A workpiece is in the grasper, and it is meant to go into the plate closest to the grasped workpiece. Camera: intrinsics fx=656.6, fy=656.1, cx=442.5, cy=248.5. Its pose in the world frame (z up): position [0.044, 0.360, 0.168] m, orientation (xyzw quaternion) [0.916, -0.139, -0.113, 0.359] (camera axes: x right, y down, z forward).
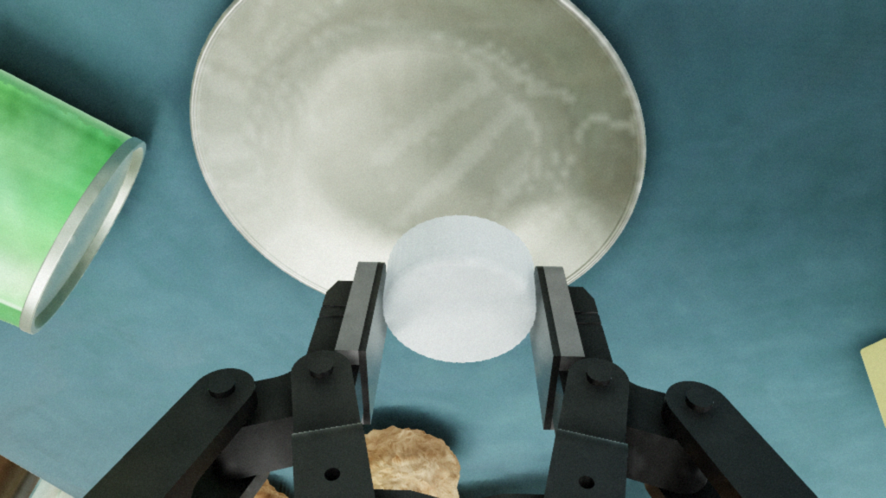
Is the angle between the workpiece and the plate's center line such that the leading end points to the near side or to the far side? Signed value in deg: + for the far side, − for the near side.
3
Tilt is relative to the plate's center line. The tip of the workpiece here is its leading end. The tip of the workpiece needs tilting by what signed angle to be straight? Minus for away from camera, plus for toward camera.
+3°
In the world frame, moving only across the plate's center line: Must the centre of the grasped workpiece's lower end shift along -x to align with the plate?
yes
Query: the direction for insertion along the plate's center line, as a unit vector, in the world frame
[0.00, 0.00, -1.00]
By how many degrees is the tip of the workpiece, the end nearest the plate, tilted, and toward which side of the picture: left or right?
3° to the left
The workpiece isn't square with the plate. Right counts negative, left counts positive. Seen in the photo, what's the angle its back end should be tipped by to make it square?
3°
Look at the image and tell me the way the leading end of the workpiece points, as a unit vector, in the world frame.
[-0.07, -0.02, -1.00]
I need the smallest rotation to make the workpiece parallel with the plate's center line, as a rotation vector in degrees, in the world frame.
[1, -4, 0]
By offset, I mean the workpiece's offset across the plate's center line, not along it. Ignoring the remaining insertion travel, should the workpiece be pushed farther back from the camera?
No.
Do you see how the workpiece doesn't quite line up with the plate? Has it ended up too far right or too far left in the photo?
It's ended up too far right.
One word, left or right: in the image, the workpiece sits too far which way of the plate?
right
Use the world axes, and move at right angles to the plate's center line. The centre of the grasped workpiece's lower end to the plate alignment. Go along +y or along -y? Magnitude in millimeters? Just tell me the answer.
+y, 14.0 mm
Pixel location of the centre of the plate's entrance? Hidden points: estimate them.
[413, 175]
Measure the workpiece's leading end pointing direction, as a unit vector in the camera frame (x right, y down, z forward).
[0.04, -0.66, 0.75]
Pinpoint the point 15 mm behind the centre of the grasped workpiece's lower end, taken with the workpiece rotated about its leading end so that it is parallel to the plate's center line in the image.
[455, 313]
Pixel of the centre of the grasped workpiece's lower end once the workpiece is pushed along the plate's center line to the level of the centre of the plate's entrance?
[469, 201]
